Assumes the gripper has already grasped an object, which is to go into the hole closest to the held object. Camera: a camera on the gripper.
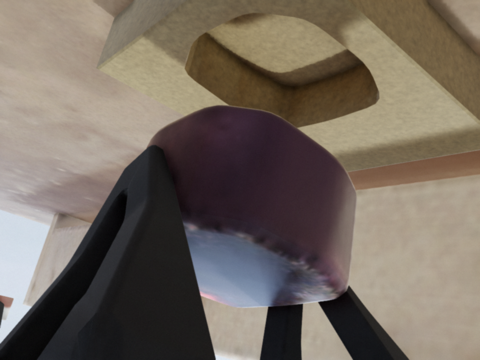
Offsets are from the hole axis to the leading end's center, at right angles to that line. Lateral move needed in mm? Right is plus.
3.5 mm
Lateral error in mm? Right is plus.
-3.5 mm
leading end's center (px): (247, 172)
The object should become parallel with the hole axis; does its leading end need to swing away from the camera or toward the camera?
toward
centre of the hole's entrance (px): (277, 82)
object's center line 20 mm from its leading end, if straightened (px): (234, 230)
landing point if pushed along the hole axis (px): (269, 74)
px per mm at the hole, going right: 2.8
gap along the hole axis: 37.7 mm
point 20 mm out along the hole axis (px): (267, 132)
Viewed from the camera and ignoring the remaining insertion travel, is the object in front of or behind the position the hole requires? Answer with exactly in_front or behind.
in_front
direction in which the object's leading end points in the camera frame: [0.20, -0.85, 0.48]
